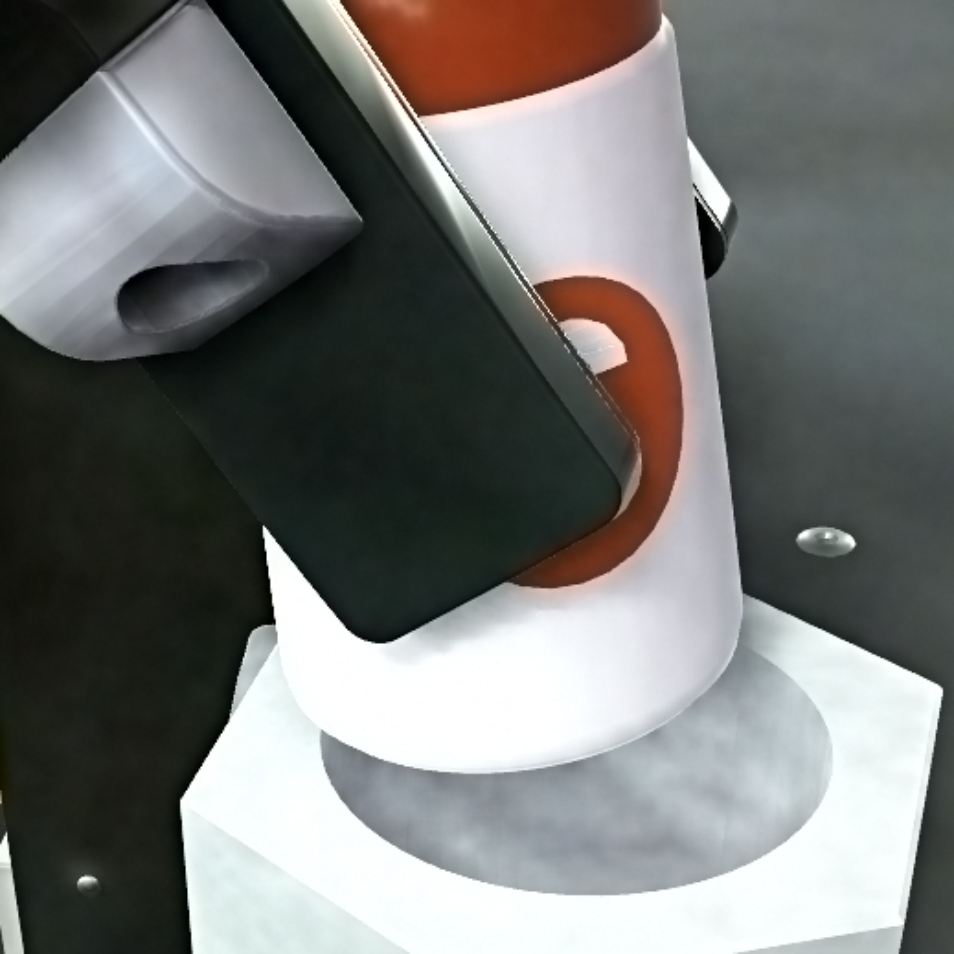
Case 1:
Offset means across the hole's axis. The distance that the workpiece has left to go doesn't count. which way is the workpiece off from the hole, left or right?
left

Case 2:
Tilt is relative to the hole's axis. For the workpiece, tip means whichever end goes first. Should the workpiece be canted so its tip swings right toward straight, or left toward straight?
Left

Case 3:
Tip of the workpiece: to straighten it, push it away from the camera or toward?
Away
